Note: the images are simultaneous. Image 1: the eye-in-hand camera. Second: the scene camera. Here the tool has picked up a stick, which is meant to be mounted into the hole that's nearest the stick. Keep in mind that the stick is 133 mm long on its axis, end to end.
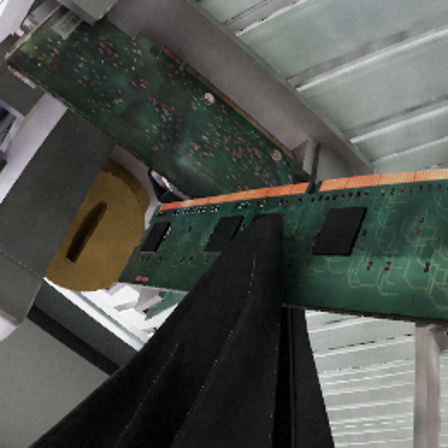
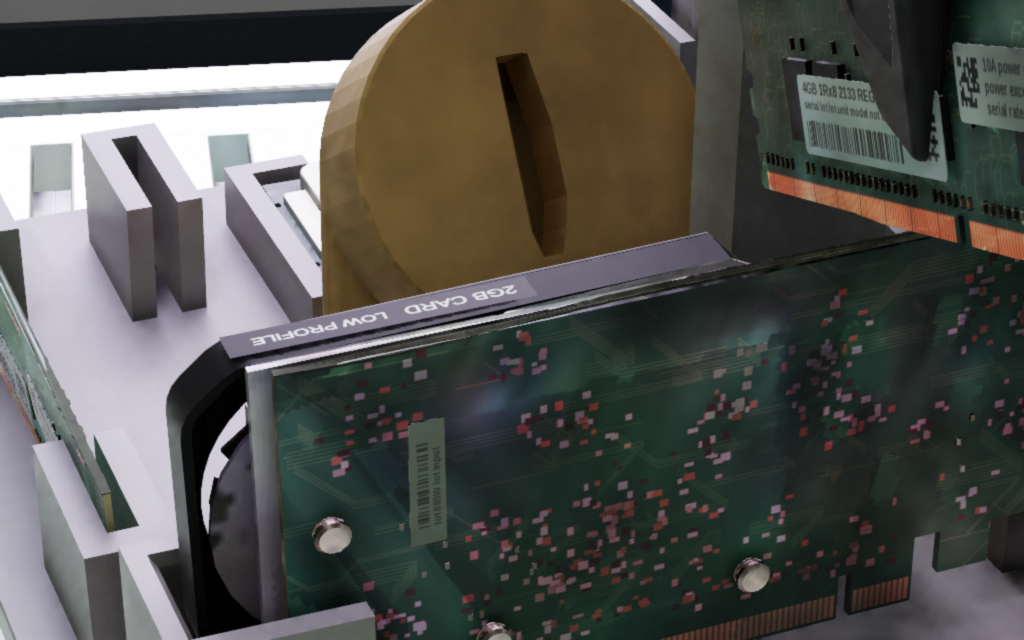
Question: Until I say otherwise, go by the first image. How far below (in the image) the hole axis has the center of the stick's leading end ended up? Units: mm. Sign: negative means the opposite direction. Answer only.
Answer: 1.1
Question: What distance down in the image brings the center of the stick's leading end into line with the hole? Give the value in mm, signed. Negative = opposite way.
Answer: -1.1
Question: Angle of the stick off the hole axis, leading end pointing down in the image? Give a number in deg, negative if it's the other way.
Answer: 4
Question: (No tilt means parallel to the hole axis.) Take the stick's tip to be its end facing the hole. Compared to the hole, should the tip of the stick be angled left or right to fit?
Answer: Right.
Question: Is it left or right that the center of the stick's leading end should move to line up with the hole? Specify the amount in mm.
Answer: Left, 3.0 mm
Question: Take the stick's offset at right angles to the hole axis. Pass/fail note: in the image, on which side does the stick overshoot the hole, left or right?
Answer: Right
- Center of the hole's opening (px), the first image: (85, 230)
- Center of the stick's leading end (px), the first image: (139, 243)
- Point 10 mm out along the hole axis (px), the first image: (89, 230)
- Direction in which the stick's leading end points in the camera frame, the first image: [-0.63, -0.01, 0.77]
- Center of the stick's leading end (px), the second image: (751, 79)
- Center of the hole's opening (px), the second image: (537, 154)
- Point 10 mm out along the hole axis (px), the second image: (557, 146)
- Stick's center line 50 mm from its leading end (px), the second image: (882, 98)
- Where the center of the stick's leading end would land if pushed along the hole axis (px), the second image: (521, 161)
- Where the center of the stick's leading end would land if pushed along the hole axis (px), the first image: (91, 231)
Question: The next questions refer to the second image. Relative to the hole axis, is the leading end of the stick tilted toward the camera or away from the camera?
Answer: Away
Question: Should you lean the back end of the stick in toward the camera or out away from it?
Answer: away
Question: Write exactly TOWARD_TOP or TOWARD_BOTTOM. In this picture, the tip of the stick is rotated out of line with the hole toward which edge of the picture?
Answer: TOWARD_TOP
